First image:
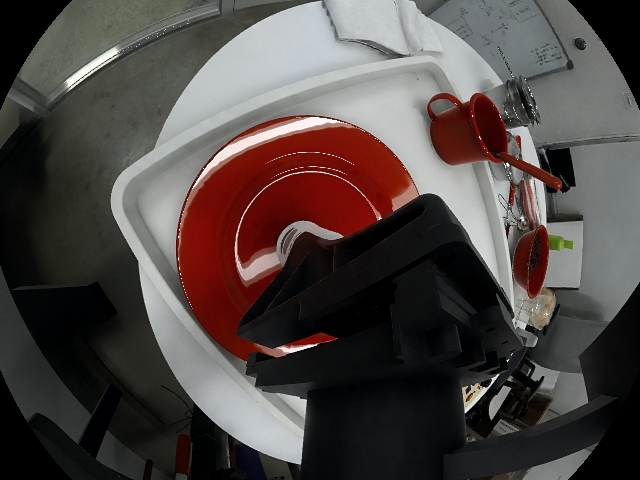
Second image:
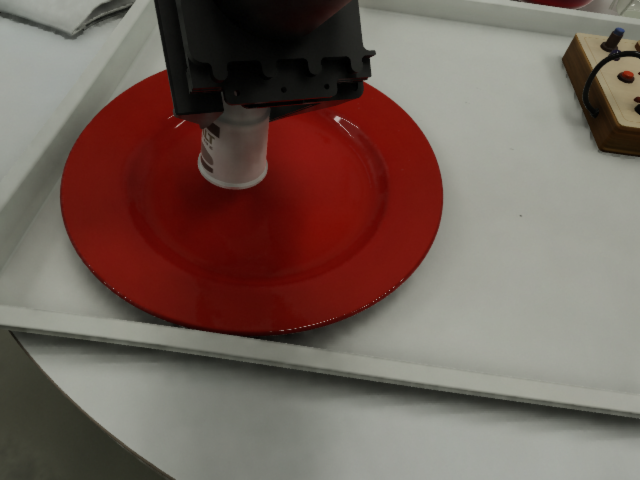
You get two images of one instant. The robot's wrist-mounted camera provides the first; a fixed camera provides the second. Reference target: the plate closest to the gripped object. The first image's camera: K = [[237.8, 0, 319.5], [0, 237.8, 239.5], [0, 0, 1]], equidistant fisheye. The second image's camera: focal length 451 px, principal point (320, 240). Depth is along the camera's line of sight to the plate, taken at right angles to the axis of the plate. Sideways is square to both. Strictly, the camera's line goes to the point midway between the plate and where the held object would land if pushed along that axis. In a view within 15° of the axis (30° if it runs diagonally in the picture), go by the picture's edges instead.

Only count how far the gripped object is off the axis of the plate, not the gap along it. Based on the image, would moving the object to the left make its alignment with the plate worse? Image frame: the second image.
Yes
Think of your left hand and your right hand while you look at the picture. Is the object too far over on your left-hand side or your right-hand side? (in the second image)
It's too far over on the left-hand side.
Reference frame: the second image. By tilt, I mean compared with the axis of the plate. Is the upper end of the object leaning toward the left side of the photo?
No
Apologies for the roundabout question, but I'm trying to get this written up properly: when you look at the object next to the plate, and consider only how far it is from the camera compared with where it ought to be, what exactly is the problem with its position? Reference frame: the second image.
It's too close to the camera
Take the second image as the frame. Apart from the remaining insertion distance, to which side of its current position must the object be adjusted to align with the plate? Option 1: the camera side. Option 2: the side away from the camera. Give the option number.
2
